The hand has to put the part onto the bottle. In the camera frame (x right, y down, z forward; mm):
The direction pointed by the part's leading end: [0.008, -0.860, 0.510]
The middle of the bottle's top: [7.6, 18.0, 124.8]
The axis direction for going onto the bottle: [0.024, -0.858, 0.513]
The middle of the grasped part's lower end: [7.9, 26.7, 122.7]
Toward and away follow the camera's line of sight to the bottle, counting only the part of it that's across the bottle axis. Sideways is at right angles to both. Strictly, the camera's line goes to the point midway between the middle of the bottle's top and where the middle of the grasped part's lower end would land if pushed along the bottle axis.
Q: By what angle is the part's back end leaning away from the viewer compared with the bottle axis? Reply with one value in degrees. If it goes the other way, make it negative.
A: 0

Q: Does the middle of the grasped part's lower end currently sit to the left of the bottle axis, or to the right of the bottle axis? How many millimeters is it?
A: Right, 0.3 mm

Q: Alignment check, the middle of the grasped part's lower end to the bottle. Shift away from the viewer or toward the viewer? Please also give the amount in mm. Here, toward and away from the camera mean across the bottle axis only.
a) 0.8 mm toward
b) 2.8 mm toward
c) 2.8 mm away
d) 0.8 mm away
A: b

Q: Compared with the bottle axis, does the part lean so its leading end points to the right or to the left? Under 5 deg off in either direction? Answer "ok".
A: ok
